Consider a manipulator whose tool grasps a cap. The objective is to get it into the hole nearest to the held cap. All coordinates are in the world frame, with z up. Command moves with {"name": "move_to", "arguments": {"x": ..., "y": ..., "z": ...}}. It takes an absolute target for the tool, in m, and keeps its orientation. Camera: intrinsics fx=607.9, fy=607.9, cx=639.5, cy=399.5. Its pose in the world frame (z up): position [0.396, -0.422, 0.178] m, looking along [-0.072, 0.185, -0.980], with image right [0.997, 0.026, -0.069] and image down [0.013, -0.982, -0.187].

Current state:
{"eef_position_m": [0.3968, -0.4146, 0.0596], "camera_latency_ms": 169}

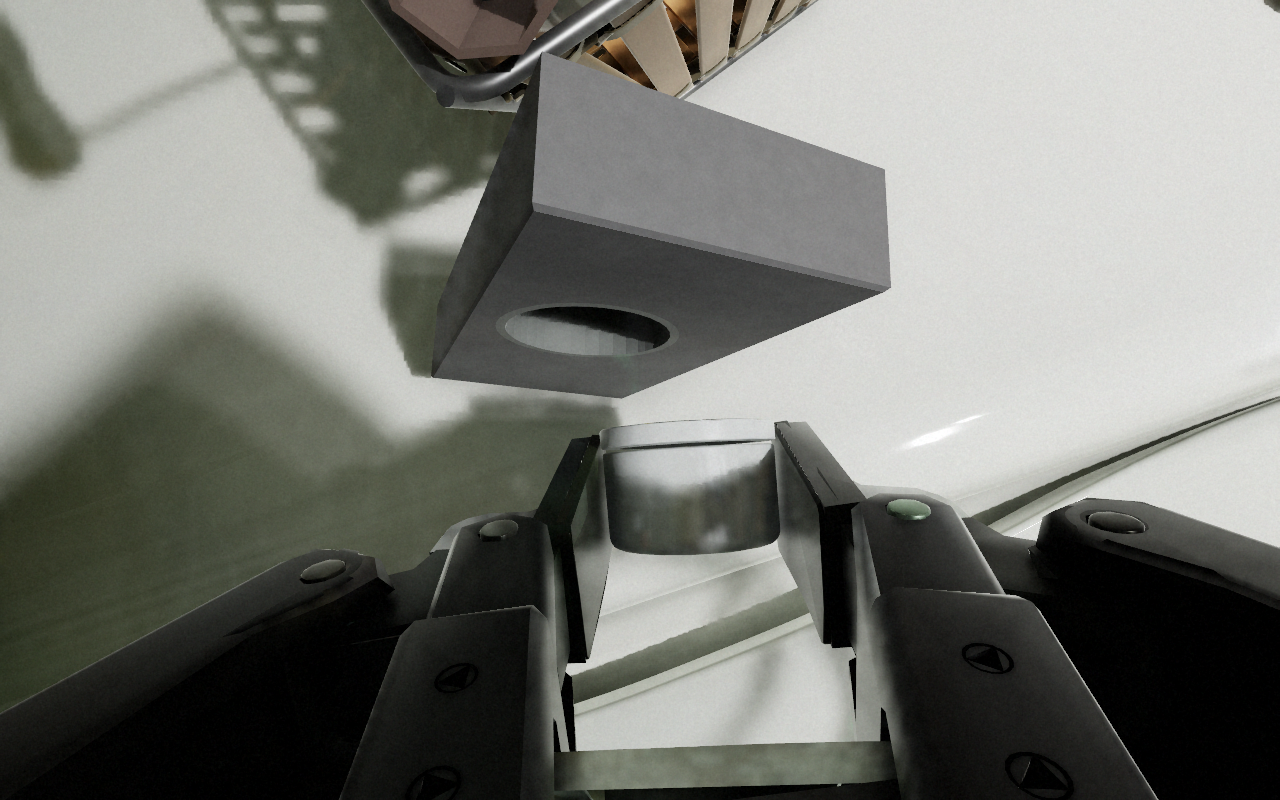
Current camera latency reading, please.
169 ms
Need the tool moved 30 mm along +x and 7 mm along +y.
{"name": "move_to", "arguments": {"x": 0.4268, "y": -0.4076, "z": 0.0596}}
